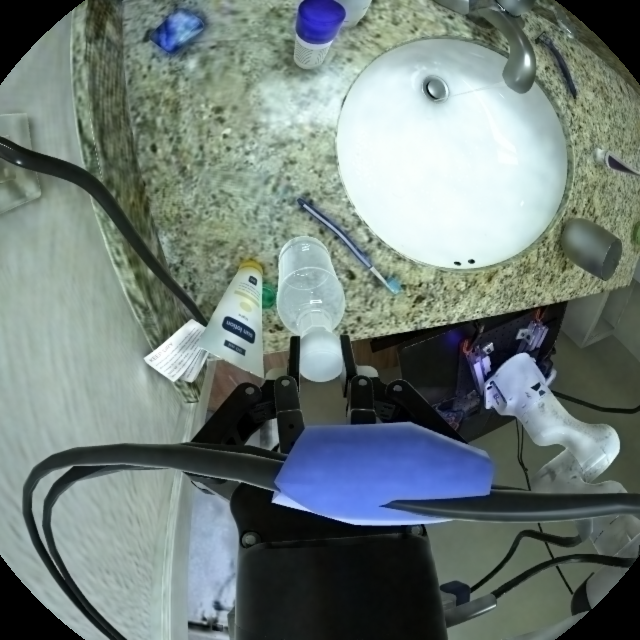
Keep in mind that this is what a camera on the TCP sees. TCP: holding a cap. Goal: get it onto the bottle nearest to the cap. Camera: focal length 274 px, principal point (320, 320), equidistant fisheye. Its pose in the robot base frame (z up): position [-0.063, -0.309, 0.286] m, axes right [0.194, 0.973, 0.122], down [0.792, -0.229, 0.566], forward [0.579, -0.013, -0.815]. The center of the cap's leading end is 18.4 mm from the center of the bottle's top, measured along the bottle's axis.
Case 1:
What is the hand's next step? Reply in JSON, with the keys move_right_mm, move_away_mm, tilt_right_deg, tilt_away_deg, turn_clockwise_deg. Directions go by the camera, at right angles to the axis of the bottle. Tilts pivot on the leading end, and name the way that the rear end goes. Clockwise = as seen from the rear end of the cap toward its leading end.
{"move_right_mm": -0.9, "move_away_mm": 6.0, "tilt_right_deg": 5, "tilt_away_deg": 0, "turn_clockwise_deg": 0}

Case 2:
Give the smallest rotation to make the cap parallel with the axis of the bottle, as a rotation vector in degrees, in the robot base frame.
[-5, 0, 0]

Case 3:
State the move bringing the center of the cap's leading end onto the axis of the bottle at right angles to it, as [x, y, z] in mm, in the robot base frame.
[5.9, -1.3, 0.0]

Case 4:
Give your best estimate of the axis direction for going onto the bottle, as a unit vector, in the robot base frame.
[0.00, 0.00, -1.00]

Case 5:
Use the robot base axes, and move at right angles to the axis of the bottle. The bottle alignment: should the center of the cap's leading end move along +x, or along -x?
+x
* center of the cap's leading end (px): (320, 347)
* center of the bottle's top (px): (316, 337)
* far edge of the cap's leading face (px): (322, 362)
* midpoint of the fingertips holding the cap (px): (319, 345)
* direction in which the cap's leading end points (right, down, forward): [-0.04, -0.59, 0.81]
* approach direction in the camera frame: [-0.12, -0.57, 0.82]
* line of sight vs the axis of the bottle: 39 deg
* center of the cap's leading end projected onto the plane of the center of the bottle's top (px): (316, 330)
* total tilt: 5 deg
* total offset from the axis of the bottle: 6 mm
